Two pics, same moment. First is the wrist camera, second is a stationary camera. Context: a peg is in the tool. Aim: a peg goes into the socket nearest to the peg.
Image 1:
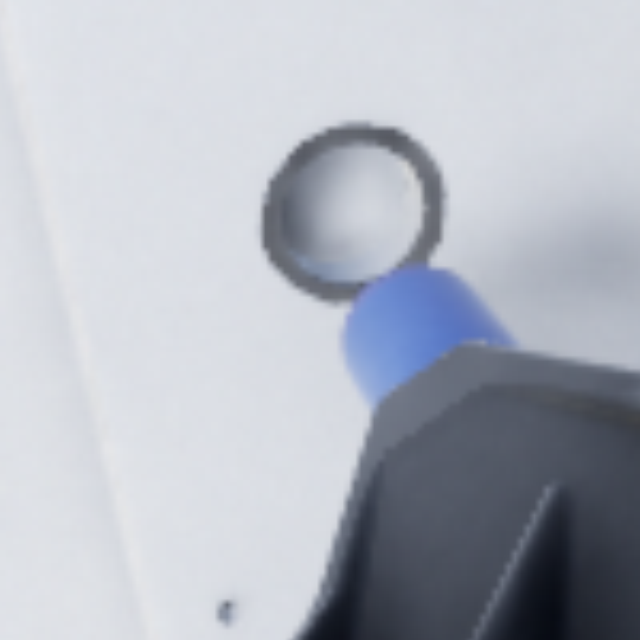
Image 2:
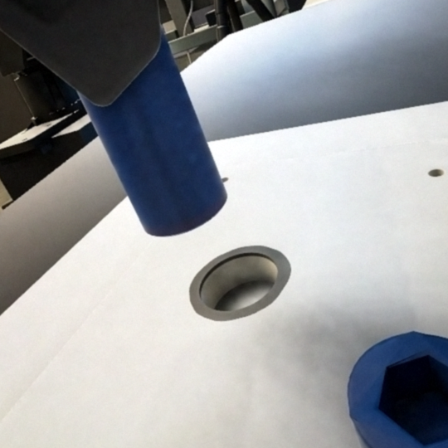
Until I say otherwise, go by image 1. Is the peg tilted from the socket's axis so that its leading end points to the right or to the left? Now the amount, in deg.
right, 0.7°
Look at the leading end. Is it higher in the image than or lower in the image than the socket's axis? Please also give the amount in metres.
lower, 0.0060 m
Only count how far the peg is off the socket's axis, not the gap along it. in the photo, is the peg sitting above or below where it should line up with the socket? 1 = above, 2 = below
2
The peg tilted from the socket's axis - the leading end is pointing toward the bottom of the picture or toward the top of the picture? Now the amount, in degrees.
down, 0.5°
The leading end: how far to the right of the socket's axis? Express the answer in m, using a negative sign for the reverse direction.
+0.0011
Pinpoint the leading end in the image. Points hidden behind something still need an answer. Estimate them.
(414, 336)
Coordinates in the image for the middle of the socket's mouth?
(353, 216)
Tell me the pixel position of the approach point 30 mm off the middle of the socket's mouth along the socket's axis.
(429, 313)
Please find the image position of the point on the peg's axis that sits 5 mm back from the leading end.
(427, 354)
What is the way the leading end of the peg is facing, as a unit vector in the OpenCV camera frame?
[-0.17, -0.23, 0.96]
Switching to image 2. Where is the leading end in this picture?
(186, 211)
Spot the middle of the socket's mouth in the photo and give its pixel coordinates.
(237, 279)
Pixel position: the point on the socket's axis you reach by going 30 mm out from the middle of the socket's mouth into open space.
(185, 153)
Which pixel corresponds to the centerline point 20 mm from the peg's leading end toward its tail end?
(141, 109)
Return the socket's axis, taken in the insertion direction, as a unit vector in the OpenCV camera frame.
[0.34, 0.88, 0.33]
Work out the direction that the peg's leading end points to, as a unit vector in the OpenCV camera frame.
[0.35, 0.88, 0.32]
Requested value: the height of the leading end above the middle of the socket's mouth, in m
0.0214 m
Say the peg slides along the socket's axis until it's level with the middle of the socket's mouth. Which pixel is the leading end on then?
(225, 301)
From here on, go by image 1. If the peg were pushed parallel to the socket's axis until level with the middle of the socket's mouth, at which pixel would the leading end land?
(362, 264)
